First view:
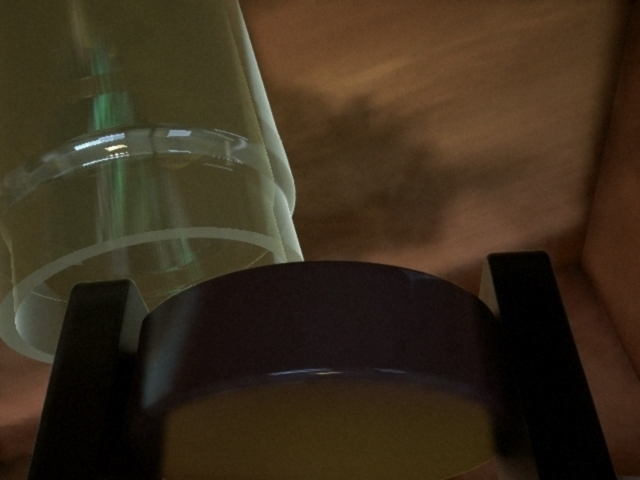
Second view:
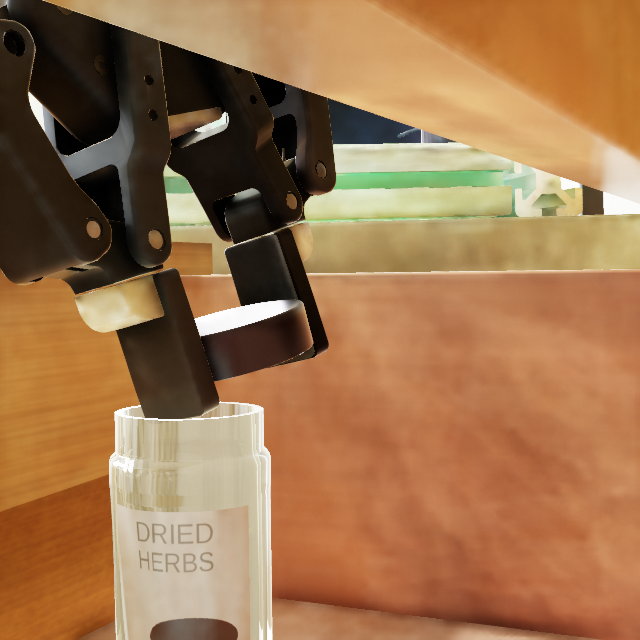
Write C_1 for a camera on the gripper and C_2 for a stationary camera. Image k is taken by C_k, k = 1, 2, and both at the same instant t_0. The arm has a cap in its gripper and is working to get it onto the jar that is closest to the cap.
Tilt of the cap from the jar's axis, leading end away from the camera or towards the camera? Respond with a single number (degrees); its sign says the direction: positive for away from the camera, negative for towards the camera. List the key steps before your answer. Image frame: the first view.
If it were straight, the cap would be seen about 71° from end-on
It's seen about 66° from end-on
Its tail end leans 71 - 66 = 5° towards the camera, so its leading end points away from the camera
So: 5
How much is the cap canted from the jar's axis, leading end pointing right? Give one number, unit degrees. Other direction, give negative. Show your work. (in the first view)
Leading end at [317, 354]
10 mm back along its center line: [320, 434]
If it were straight, that would be at [338, 433]
The difference has a component of 18.7 px left
At about 8.61 px/mm, that's 18.7 / 8.61 = 2.2 mm
Its tail end leans asin(2.2 / 10) = 13° that way, so its leading end points right
So: 13
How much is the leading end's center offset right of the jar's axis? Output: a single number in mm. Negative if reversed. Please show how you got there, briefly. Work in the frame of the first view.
Leading end at [317, 354], jar at [161, 309]
Gap along the axis ≈ 10.9 mm
Pushed straight on, it lands at [296, 276]
Its miss has a component of 139.0 px right
Scale that way ≈ 7.83 px/mm
Offset = 139.0 / 7.83 = 17.8 mm
So: 17.8
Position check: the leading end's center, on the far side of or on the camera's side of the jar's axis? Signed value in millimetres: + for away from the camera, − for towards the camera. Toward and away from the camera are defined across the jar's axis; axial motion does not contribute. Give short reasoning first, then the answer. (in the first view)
The first view: leading end at [317, 354], jar at [161, 309]
The second view: leading end at [235, 362], jar at [189, 409]
Let g be the gap along the axis, d the offset away from the first view's camera, and s the offset to the right in the first view
s ≈ 17.8 mm
In the first view it looks 8.7 mm out along the axis: 0.91 g + 0.42 d - 0.05 s = 8.7
In the second view it looks 12.8 mm across the axis (right is positive): 0.66 d + 0.75 s = 12.8
Solving: g = 10.9 mm, d = -0.8 mm
So: -0.8
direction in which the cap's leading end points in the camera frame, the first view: [-0.04, -0.83, 0.56]
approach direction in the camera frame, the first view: [-0.25, -0.85, 0.46]
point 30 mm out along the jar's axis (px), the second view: [185, 294]
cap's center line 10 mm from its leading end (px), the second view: [226, 327]
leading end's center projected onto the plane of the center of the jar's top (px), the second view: [236, 402]
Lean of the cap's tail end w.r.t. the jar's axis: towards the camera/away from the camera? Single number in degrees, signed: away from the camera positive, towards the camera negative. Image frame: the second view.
-5
